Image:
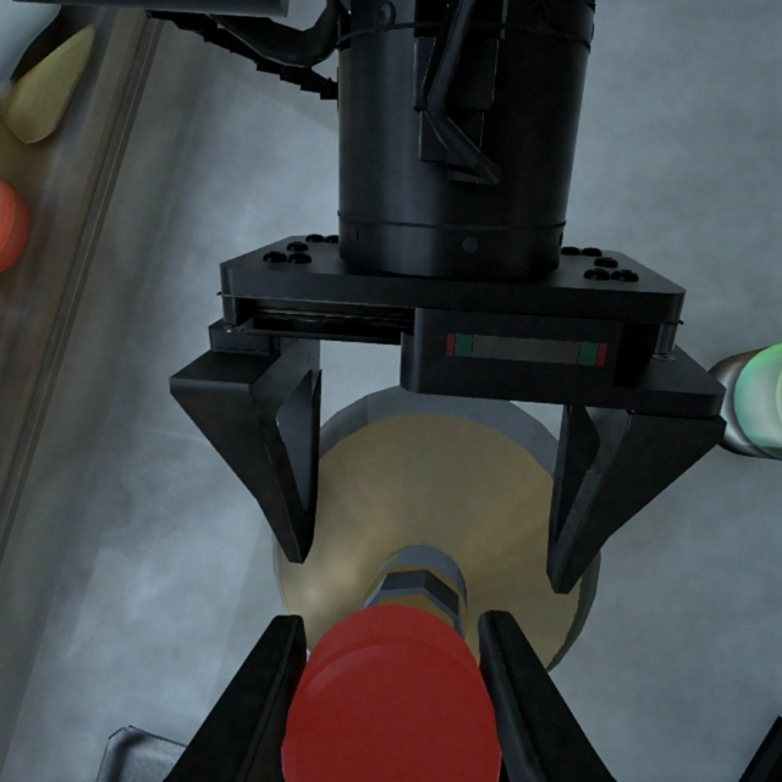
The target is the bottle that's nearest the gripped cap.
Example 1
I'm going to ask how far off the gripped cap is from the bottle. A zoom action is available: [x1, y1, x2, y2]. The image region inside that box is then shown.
[220, 392, 610, 782]
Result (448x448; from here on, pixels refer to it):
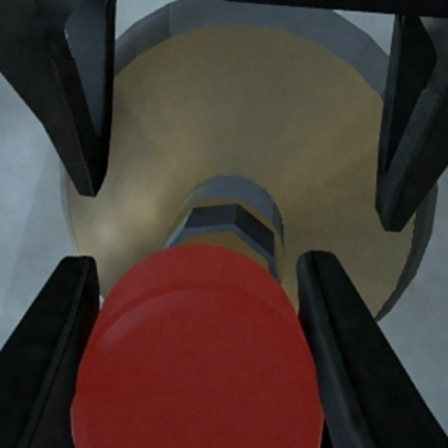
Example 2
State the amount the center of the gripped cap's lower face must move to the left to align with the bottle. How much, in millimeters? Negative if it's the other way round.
-1
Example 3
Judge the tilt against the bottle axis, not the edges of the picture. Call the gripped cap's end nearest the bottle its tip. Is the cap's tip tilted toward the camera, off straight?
No.
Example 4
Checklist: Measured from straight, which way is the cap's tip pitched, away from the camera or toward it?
The tip is pitched 2.7° away from the camera.
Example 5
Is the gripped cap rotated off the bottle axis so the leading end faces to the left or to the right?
left
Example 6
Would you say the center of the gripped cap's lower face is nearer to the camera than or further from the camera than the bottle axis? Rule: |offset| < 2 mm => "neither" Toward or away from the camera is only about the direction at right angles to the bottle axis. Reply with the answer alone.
nearer
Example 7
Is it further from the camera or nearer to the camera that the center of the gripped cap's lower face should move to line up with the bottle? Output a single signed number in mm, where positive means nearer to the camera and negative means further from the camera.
-3
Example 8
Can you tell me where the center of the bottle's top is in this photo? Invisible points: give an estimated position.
[216, 289]
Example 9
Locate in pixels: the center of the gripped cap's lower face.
[197, 346]
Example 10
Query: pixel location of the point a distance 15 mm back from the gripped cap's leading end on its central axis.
[197, 398]
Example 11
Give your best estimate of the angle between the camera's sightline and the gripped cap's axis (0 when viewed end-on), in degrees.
23.7
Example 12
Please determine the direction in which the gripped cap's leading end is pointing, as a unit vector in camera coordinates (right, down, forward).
[0.00, 0.08, 1.00]
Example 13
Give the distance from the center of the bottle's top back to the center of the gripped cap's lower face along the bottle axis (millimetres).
31
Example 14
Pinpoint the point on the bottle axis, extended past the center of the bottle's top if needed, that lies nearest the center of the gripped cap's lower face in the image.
[198, 366]
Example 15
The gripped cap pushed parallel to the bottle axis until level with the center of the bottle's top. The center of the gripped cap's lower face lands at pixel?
[215, 273]
